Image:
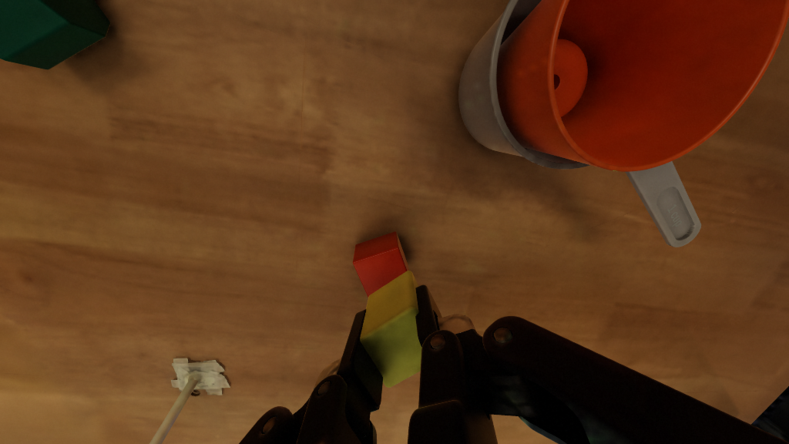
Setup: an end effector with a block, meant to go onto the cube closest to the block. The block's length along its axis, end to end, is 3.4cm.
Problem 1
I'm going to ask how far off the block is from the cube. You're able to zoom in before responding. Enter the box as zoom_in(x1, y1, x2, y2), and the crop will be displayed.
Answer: zoom_in(310, 220, 490, 400)
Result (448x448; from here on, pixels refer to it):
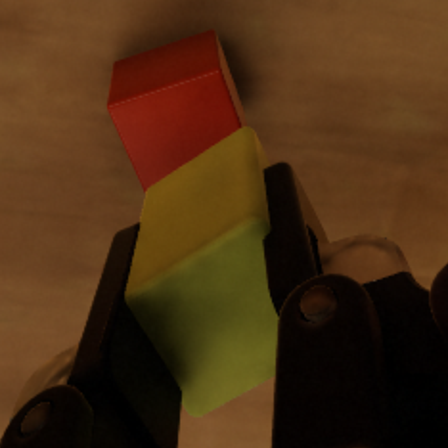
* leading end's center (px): (223, 206)
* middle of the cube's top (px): (182, 136)
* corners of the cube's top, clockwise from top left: (103, 107), (220, 67), (256, 164), (147, 201)
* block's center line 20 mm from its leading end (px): (224, 267)
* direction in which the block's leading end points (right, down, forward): [0.01, -0.24, 0.97]
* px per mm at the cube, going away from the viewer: 3.2
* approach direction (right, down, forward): [-0.08, -0.33, 0.94]
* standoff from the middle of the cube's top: 30.8 mm
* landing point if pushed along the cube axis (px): (212, 133)
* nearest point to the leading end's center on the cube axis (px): (186, 211)

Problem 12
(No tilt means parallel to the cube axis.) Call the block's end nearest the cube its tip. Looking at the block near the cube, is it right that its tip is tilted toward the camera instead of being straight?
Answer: No

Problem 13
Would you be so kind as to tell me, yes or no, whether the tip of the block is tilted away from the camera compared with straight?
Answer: Yes
